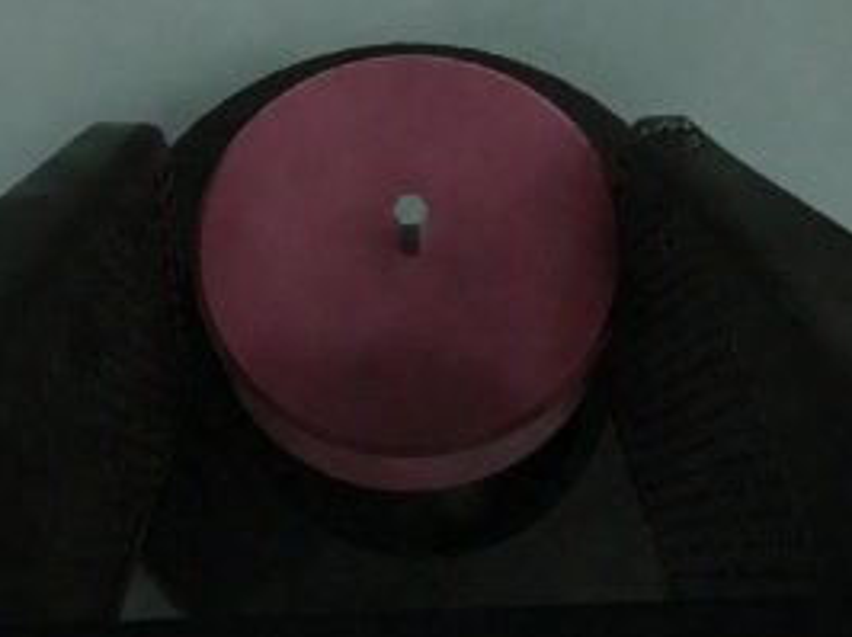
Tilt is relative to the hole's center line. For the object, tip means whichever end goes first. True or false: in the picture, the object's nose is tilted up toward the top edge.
False

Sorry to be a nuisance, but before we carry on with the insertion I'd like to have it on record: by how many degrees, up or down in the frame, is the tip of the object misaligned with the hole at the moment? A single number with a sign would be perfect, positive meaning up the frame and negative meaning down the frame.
-12°

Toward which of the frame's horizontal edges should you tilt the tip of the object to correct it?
Toward the top edge

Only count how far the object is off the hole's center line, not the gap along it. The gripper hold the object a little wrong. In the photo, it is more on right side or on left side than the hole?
Left side

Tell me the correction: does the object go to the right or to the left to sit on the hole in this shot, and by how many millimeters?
To the right, 2.6 millimeters

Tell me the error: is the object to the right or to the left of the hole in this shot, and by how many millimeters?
To the left, 2.6 millimeters

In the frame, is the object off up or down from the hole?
up

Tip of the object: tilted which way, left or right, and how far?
8° to the right

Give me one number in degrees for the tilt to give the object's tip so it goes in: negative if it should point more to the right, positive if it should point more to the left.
+8°
